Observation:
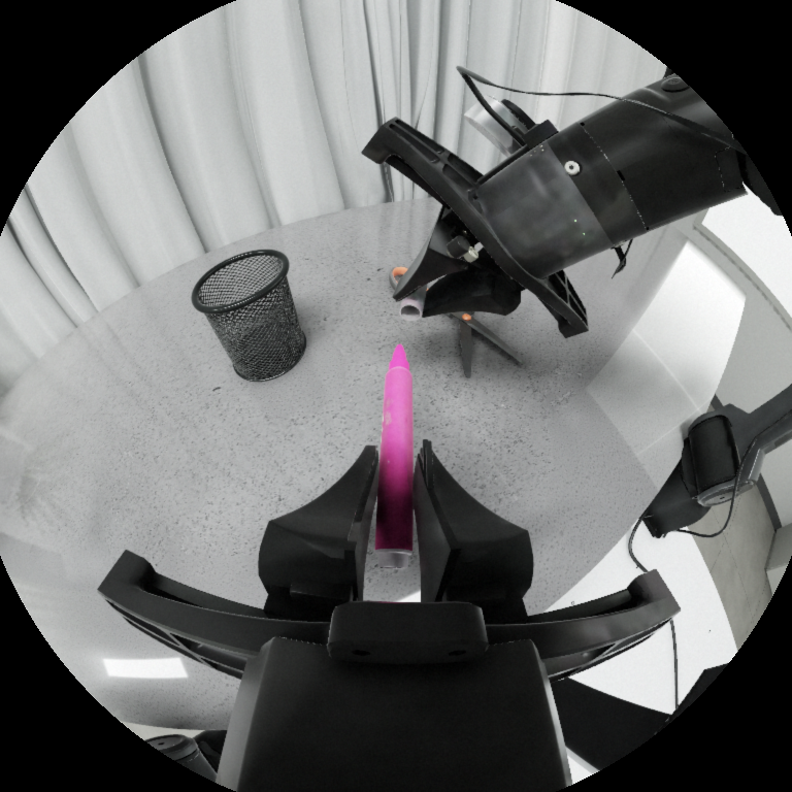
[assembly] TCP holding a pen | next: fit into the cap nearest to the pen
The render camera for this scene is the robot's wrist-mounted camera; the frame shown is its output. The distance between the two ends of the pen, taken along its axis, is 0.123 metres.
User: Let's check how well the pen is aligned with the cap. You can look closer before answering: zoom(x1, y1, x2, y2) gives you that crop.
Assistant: zoom(350, 290, 460, 400)
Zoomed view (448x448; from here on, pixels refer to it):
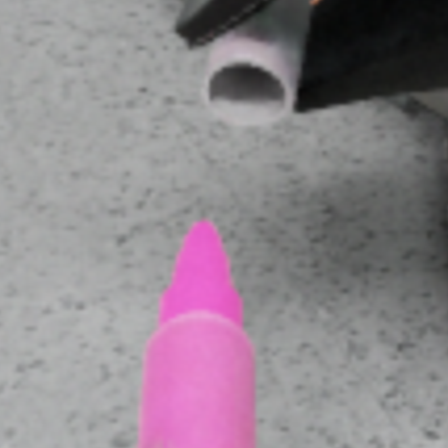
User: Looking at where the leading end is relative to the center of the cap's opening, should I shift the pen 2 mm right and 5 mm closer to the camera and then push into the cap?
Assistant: Not yet. Swing the pen's rear end 8 degrees left and 8 degrees farther from the camera, pivoting on its leading end. Then make that move, and guide it straight in.
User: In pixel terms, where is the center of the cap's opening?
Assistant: [246, 93]
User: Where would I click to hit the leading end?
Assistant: [203, 223]
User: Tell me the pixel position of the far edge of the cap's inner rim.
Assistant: [240, 120]
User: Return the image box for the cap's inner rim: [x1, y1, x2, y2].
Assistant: [208, 63, 285, 121]
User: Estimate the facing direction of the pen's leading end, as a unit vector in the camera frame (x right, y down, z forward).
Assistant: [0.03, -0.80, 0.61]
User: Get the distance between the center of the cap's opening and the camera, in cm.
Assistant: 19.2 cm
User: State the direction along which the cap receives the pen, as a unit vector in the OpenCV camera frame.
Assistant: [0.18, -0.85, 0.50]
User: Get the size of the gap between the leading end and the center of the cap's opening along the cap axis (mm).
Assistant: 25
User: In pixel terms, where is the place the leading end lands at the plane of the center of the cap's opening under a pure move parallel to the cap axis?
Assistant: [229, 109]
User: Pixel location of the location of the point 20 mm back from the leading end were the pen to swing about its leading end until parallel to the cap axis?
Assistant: [179, 330]
